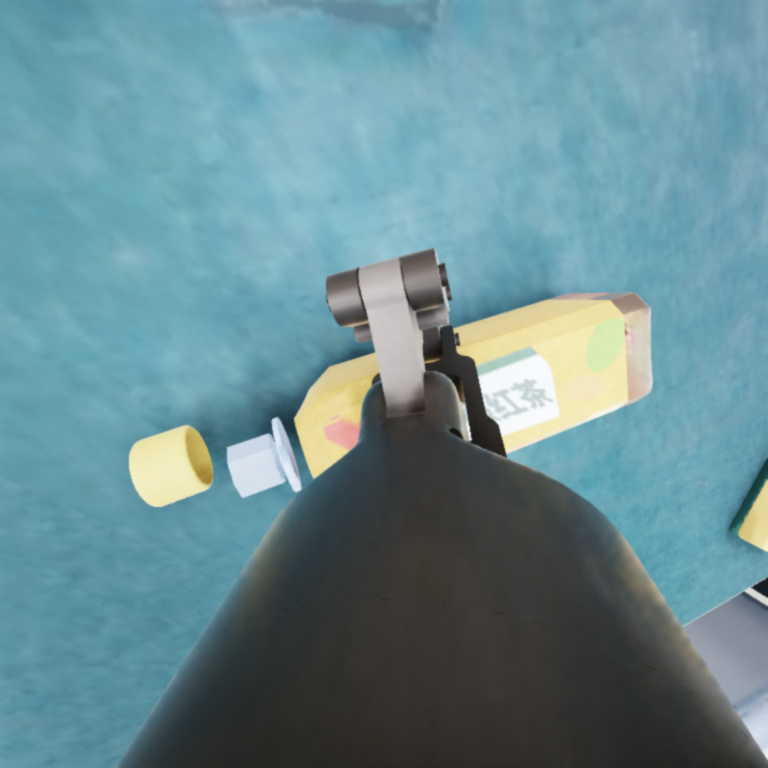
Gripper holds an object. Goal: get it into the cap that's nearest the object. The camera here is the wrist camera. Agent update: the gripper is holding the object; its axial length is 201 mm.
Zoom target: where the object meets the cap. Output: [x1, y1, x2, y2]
[120, 340, 370, 590]
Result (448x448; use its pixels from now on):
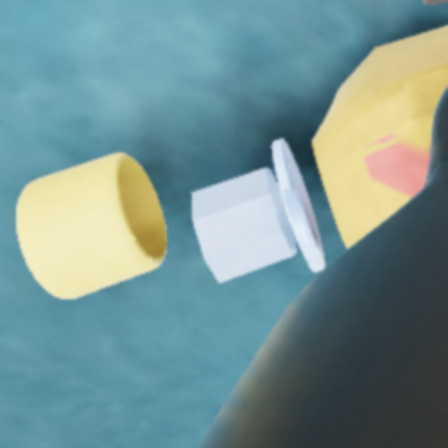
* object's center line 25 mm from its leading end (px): [310, 200]
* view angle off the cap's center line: 73°
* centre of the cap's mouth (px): [143, 208]

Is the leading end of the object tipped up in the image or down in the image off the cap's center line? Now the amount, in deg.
1° up
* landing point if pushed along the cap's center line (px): [158, 254]
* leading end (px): [209, 236]
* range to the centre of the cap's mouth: 17.7 cm

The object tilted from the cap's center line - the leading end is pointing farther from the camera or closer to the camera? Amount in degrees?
1° closer
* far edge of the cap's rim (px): [159, 204]

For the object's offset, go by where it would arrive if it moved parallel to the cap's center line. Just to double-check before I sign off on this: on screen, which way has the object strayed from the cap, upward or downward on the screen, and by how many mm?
Downward, 11.8 mm
